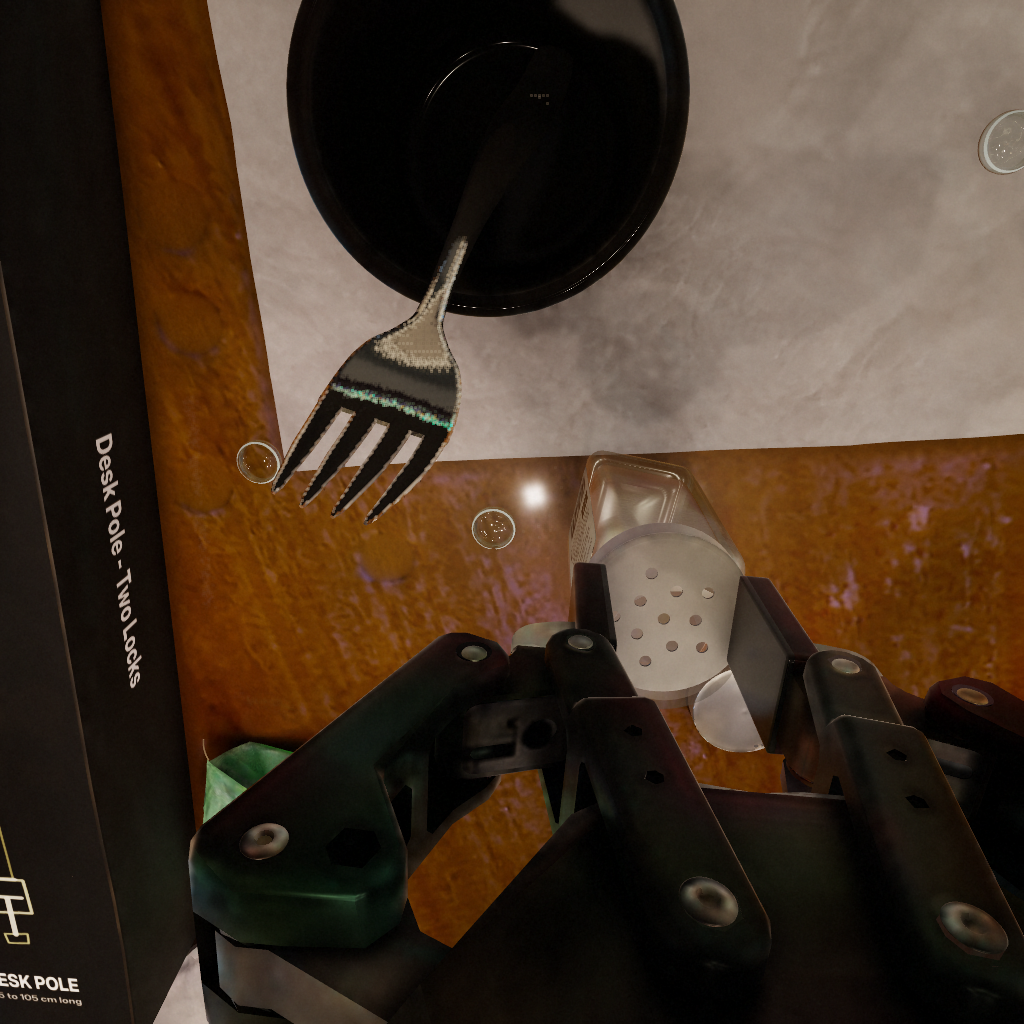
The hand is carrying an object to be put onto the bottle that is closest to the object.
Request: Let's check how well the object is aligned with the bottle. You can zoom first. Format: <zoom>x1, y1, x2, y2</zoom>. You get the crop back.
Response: <zoom>500, 340, 940, 780</zoom>
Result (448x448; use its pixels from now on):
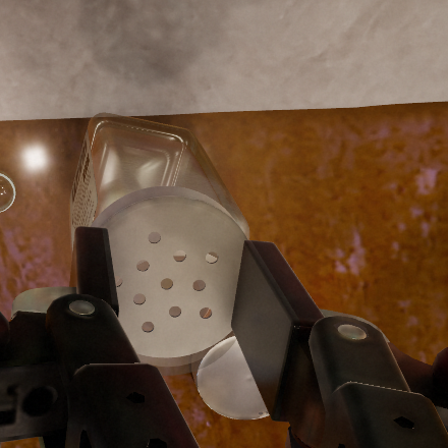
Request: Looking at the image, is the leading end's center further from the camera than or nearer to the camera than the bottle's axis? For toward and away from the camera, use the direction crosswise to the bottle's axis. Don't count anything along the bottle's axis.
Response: nearer
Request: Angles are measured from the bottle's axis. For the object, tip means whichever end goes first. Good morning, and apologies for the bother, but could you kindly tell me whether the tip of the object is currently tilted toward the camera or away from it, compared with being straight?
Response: Away
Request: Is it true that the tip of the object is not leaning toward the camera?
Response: Yes
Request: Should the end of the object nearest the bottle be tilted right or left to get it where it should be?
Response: right
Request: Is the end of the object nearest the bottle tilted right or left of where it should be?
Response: left
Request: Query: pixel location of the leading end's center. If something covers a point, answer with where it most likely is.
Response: (162, 266)
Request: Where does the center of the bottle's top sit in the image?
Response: (170, 313)
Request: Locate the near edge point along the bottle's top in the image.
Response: (151, 248)
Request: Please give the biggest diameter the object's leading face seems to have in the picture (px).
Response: 170
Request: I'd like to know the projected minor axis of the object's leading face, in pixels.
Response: 155
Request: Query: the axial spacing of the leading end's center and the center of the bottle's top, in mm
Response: 3.0
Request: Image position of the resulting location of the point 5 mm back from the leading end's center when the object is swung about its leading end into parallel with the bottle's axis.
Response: (165, 276)
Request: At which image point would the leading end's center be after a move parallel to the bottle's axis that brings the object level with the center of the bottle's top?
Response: (160, 260)
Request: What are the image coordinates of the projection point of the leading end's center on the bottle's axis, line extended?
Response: (171, 319)
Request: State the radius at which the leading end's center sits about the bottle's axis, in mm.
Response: 15.2
